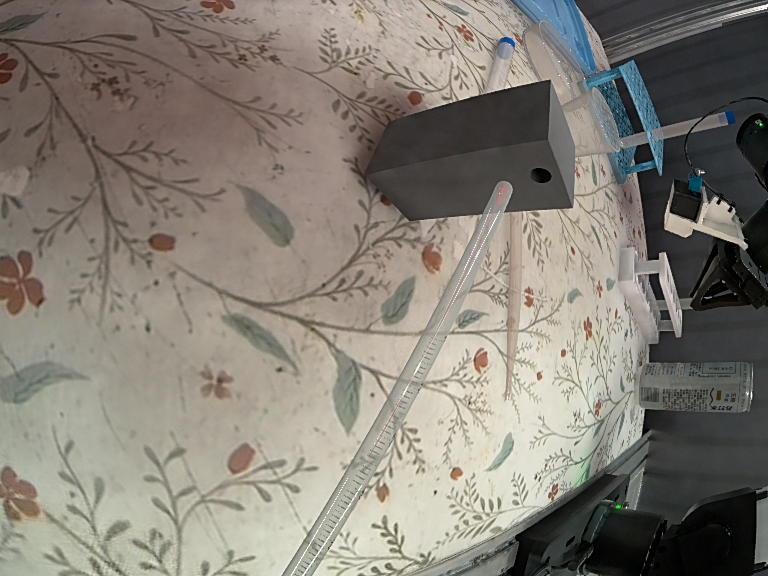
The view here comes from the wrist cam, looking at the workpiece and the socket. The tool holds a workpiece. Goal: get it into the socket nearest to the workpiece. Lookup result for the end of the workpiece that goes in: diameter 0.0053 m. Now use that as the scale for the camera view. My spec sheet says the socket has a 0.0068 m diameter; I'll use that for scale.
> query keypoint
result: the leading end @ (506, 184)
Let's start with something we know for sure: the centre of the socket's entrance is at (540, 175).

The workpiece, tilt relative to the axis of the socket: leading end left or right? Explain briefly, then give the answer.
Leading end at (506, 184)
50 mm back along its center line: (442, 320)
If it were straight, that would be at (470, 342)
The difference has a component of 29.9 px left
At about 4.16 px/mm, that's 29.9 / 4.16 = 7.2 mm
Its rear end leans asin(7.2 / 50) = 8° that way, so its leading end points right
Final answer: right
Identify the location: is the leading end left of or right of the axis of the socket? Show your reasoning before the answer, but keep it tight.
Leading end at (506, 184), socket at (540, 175)
Gap along the axis ≈ 3.3 mm
Pushed straight in, it lands at (507, 176)
Its miss has a component of 32.4 px left
Scale that way ≈ 3.24 px/mm
Offset = 32.4 / 3.24 = 10.0 mm
Final answer: left
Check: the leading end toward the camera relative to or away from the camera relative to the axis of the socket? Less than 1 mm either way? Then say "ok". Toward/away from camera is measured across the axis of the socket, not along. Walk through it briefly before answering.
Leading end at (506, 184), socket at (540, 175)
Gap along the axis ≈ 3.3 mm
Pushed straight in, it lands at (507, 176)
Its miss has a component of 6.7 px away from the camera
Scale that way ≈ 2.13 px/mm
Offset = 6.7 / 2.13 = 3.1 mm
Final answer: away
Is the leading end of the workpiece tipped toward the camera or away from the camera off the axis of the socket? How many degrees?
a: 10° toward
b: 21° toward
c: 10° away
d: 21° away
c
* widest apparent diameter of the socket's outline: 22 px
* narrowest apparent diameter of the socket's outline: 15 px
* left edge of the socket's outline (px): (529, 173)
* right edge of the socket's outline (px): (551, 177)
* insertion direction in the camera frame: [0.31, -0.89, 0.32]
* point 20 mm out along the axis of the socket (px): (533, 230)
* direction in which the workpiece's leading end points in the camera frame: [0.48, -0.78, 0.41]
